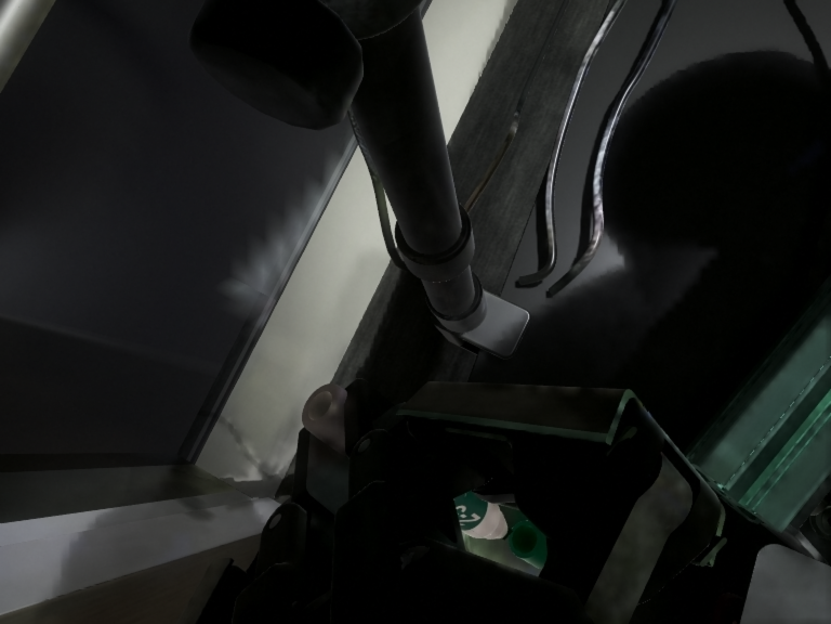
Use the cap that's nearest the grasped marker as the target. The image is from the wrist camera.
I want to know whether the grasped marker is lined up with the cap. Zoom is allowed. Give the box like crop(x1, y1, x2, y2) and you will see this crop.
crop(460, 470, 600, 610)
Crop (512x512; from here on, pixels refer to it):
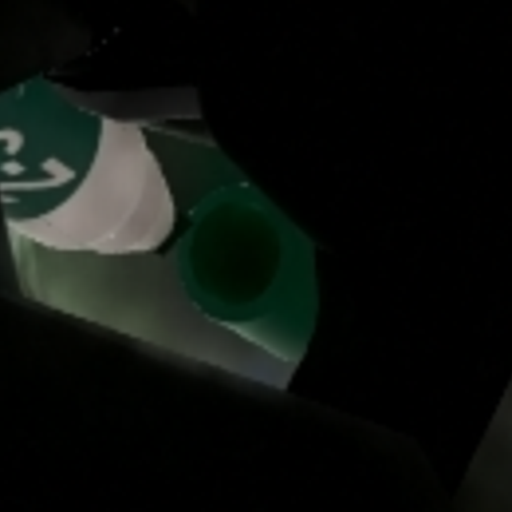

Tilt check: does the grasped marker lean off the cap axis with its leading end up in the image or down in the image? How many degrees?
4° down

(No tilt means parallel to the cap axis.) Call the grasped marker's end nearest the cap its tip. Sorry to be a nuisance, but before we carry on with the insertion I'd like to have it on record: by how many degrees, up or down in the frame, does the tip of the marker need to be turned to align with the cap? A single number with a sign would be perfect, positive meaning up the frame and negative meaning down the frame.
+4°

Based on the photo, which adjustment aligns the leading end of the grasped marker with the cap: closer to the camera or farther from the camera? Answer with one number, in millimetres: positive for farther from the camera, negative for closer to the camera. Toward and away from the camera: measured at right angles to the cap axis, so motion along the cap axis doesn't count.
9.7

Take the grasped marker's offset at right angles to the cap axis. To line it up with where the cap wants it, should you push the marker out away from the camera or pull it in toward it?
Push out
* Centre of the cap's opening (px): [234, 252]
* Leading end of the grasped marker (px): [178, 232]
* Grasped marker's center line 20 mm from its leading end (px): [86, 169]
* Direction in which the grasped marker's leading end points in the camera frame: [0.58, 0.56, 0.60]
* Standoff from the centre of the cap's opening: 29.0 mm
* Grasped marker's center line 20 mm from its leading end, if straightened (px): [85, 183]
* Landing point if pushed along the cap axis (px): [295, 295]
